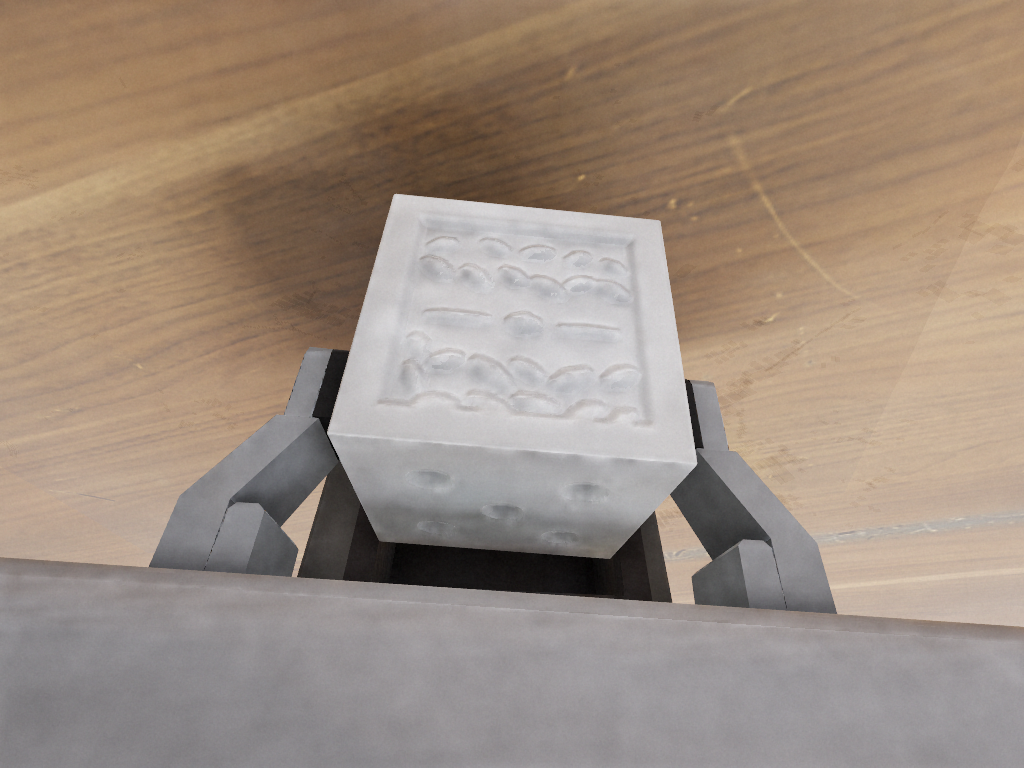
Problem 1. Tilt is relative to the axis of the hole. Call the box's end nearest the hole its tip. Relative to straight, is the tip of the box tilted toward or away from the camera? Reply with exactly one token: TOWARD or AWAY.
AWAY
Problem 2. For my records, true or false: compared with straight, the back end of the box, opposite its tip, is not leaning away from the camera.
True
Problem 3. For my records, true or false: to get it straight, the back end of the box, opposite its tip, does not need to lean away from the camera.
False
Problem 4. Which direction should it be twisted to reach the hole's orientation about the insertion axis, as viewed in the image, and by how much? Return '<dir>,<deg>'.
counterclockwise,2
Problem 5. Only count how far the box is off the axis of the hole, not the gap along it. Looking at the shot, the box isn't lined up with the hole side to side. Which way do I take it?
Right
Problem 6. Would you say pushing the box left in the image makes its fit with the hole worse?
Yes
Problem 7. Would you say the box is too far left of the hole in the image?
Yes
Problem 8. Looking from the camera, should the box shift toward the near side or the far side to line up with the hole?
Near side
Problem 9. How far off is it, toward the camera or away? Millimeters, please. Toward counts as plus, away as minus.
-2.7 mm
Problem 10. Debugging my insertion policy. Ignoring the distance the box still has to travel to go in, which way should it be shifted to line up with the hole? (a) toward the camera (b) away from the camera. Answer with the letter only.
a
